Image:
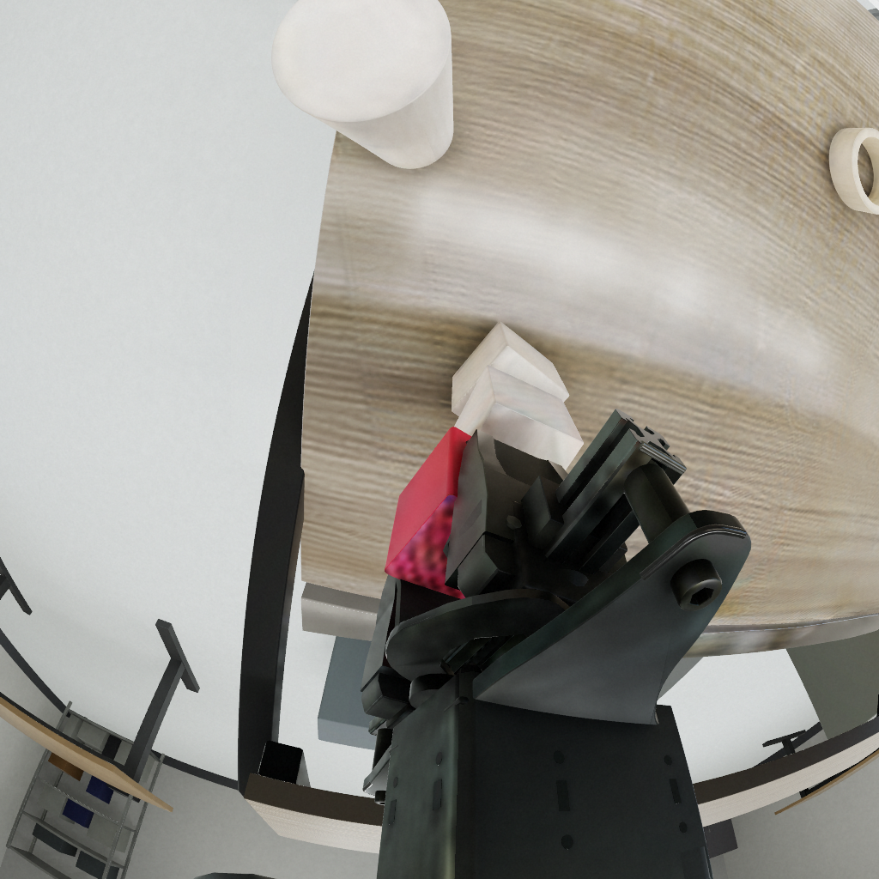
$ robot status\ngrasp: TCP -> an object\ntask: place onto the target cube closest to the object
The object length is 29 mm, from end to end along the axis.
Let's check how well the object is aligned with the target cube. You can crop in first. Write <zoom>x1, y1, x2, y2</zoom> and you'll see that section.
<zoom>240, 290, 640, 690</zoom>
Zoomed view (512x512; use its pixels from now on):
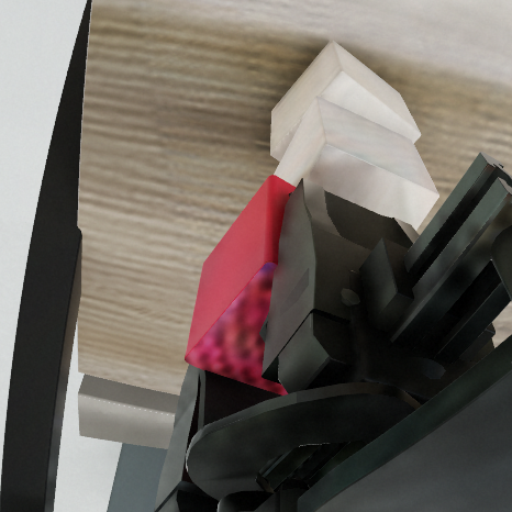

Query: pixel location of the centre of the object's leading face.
[289, 252]

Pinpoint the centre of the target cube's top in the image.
[352, 224]

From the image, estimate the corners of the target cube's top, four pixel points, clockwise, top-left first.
[325, 143], [442, 196], [374, 292], [264, 251]

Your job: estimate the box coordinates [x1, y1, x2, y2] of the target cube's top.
[264, 143, 442, 292]

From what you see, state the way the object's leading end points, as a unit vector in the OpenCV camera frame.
[0.03, -0.50, 0.87]

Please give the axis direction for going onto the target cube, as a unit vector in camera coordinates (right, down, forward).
[0.03, -0.50, 0.86]

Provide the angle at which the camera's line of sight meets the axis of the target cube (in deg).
34.3 degrees

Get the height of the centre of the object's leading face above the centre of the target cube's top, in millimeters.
4.7 mm

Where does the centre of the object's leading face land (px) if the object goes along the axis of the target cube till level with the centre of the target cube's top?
[289, 240]

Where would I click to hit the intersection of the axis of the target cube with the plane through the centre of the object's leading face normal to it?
[355, 236]

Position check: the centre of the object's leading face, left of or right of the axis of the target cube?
left

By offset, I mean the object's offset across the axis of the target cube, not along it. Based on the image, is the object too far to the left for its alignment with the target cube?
Yes

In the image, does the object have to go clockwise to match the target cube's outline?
No.

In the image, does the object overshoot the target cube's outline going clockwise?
Yes.

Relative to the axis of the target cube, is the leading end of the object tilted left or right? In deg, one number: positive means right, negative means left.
-0.2

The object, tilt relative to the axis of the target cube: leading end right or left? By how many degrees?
left, 0.2 degrees

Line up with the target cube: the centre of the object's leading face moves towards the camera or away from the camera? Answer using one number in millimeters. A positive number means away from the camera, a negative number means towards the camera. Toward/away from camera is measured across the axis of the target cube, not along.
-2.1

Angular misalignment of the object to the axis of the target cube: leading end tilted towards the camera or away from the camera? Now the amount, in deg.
away, 0.3 degrees

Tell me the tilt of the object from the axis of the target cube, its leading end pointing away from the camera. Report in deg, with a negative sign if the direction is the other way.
+0.3

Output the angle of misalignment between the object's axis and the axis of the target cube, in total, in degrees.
0.4 degrees
